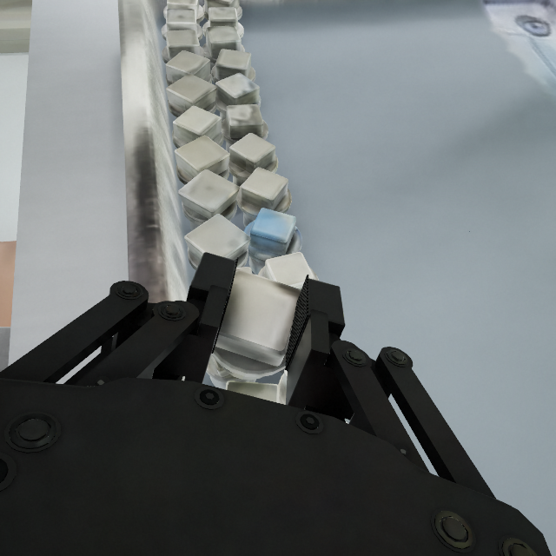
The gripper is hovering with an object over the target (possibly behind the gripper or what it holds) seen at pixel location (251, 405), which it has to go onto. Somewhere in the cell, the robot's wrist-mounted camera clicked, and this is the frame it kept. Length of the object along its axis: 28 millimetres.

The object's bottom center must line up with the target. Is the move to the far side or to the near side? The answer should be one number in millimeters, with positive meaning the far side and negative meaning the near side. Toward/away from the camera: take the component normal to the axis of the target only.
-5
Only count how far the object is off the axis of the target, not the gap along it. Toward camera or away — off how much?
5 mm away from the camera.
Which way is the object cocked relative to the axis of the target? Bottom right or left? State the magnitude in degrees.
4.5 degrees left
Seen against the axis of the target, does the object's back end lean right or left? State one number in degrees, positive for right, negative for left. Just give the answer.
4.5
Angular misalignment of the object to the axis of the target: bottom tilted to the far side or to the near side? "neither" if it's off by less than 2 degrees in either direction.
Far side
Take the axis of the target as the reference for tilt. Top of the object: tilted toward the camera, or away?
Toward
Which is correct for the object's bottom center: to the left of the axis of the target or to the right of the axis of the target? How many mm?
3 mm left
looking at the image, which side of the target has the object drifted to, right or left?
left
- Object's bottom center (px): (247, 349)
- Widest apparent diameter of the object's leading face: 66 px
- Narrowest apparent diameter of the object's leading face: 62 px
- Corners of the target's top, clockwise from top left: (227, 378), (279, 382), (277, 434), (221, 429)
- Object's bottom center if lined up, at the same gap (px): (255, 363)
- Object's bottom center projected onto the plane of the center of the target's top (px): (244, 392)
